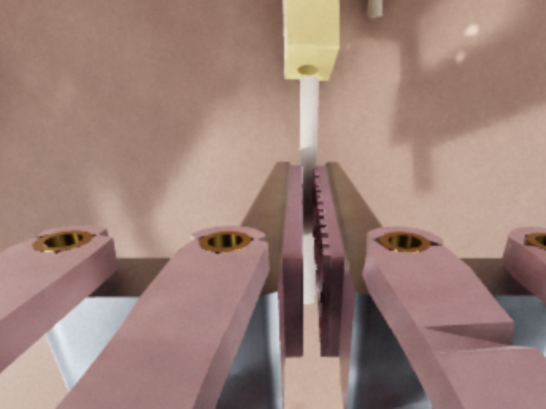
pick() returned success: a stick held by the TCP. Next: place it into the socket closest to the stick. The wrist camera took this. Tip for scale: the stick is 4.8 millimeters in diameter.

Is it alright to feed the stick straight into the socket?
Not yet. Tilt the stick's rear end 13° toward the viewer, pivoting on its leading end. Move the stick 2.8 mm away from the viewer. Then push it straight in.
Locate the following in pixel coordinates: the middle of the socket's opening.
(308, 70)
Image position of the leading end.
(309, 78)
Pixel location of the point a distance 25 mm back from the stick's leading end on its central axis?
(308, 177)
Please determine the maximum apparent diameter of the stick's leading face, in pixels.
18
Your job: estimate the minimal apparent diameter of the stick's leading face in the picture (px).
4
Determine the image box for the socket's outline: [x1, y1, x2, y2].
[297, 64, 318, 75]
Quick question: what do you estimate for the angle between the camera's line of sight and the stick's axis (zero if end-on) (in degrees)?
79
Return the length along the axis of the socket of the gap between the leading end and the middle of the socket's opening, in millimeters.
3.6
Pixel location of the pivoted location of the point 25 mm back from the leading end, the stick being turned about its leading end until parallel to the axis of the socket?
(310, 175)
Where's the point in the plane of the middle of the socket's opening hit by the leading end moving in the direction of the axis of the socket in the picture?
(309, 64)
